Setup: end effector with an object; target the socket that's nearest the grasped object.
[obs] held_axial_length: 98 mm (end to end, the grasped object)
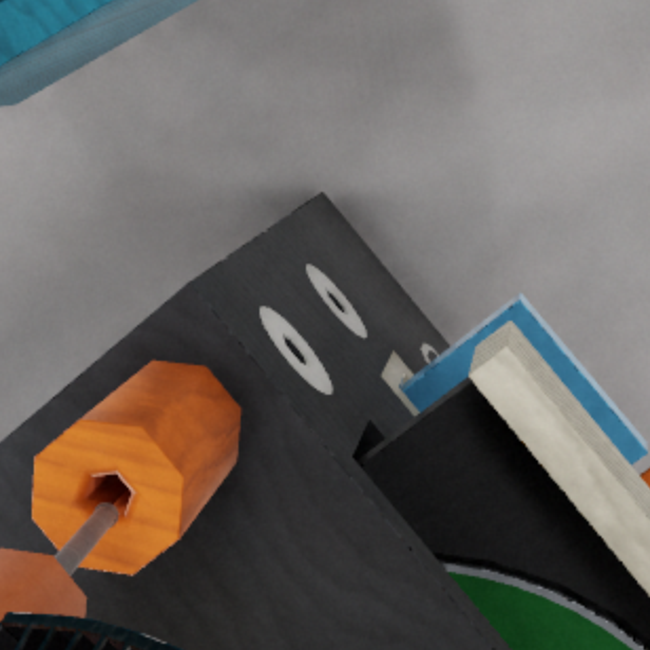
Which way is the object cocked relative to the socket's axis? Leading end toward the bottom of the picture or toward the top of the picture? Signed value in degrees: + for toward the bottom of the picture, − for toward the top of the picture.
3
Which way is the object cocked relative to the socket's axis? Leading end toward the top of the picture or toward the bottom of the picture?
down
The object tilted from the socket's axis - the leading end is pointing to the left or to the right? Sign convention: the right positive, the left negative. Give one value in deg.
-4
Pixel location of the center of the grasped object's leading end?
(108, 512)
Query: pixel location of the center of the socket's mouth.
(105, 498)
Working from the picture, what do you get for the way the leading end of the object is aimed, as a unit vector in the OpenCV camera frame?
[0.20, -0.19, 0.96]
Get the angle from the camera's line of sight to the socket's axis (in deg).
22
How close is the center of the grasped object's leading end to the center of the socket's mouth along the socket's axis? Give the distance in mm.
6.9 mm
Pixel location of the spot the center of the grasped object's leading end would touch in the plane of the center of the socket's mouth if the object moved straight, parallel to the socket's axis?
(121, 498)
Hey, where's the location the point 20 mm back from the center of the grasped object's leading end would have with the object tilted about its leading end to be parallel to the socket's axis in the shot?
(67, 556)
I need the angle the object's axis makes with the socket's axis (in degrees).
5
